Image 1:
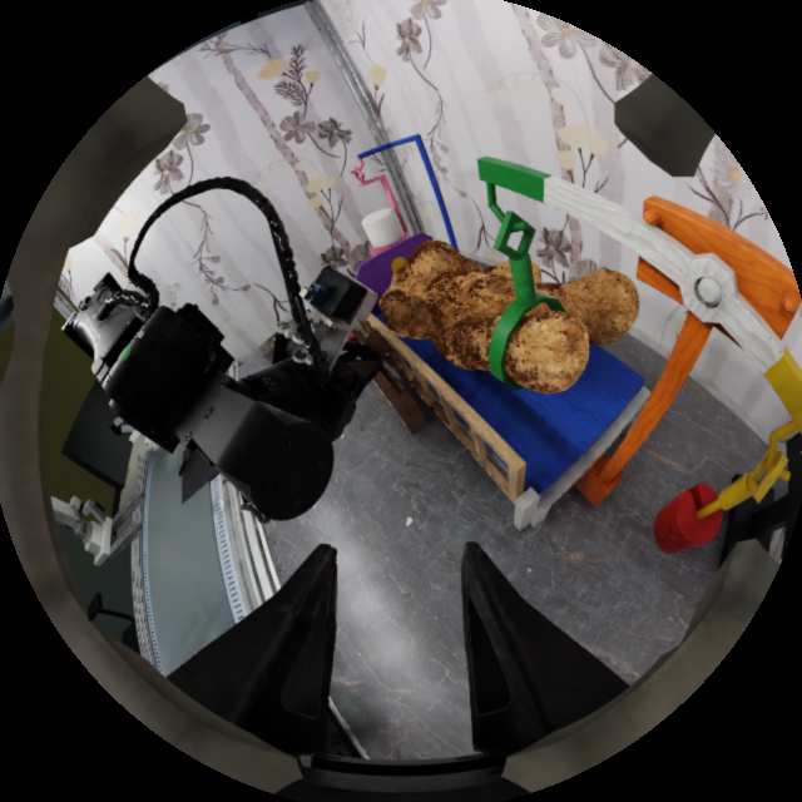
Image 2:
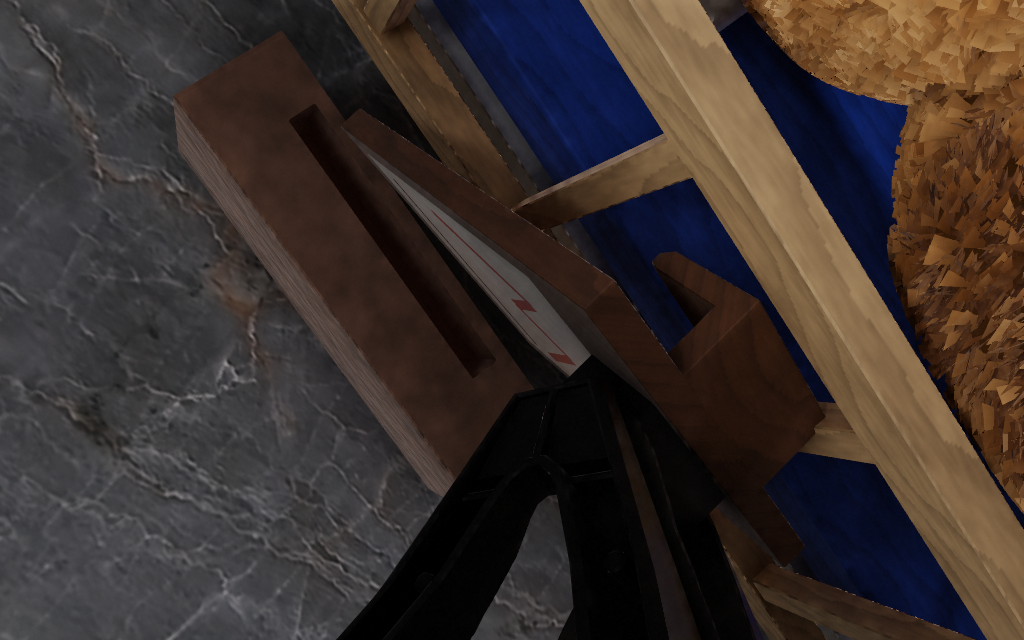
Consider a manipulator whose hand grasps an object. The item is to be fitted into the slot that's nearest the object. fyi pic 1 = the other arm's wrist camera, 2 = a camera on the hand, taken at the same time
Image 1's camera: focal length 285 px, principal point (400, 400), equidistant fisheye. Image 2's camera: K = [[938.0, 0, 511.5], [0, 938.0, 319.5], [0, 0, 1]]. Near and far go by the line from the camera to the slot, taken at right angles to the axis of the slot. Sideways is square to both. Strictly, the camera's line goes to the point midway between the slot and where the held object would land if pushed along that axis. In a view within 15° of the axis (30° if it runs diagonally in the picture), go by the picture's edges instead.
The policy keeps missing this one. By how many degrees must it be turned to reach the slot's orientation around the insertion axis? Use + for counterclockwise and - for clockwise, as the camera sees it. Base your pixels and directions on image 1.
-11.2°
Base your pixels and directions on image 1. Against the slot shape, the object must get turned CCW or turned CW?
CW
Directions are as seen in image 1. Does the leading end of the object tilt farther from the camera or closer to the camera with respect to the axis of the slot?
farther
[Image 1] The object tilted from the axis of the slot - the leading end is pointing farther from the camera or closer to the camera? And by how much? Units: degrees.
farther, 29.2°
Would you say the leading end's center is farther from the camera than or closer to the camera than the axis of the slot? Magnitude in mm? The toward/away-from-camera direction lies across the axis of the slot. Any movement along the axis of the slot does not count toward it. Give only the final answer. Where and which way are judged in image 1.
closer, 5.0 mm
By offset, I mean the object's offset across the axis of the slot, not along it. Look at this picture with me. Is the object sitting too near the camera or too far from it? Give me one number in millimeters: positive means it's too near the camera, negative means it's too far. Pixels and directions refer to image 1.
+5.0 mm
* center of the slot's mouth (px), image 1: (390, 378)
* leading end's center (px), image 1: (387, 367)
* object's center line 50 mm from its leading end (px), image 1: (379, 356)
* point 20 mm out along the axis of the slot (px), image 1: (384, 370)
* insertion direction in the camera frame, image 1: [0.34, 0.57, 0.75]
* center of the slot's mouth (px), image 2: (395, 244)
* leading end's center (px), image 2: (454, 239)
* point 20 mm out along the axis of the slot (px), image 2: (414, 233)
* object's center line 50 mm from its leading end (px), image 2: (585, 344)
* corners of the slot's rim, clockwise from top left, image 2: (288, 120), (314, 103), (496, 360), (472, 379)
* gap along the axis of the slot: 26.5 mm
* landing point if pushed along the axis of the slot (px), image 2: (425, 252)
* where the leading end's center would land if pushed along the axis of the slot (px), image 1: (394, 378)
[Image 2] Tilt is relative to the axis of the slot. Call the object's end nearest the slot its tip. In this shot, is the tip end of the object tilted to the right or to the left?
It's tilted to the left.
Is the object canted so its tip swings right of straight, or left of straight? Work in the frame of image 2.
Left
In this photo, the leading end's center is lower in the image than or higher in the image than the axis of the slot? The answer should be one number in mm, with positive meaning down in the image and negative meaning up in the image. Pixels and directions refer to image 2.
+1.7
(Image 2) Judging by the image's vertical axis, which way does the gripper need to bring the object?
Up
